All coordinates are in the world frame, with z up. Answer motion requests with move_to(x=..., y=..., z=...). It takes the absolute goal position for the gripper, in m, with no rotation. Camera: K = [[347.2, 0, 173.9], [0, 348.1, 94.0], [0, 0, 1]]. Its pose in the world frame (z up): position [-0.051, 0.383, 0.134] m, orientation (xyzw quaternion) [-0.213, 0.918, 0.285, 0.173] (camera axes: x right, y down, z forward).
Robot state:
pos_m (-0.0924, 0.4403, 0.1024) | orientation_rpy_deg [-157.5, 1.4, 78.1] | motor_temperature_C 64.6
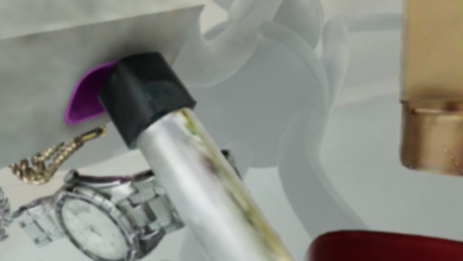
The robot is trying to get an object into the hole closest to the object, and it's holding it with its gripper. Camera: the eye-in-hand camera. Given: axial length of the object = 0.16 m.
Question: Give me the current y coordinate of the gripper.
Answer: 0.4403 m

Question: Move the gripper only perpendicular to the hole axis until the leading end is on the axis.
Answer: move_to(x=-0.0904, y=0.4444, z=0.1070)
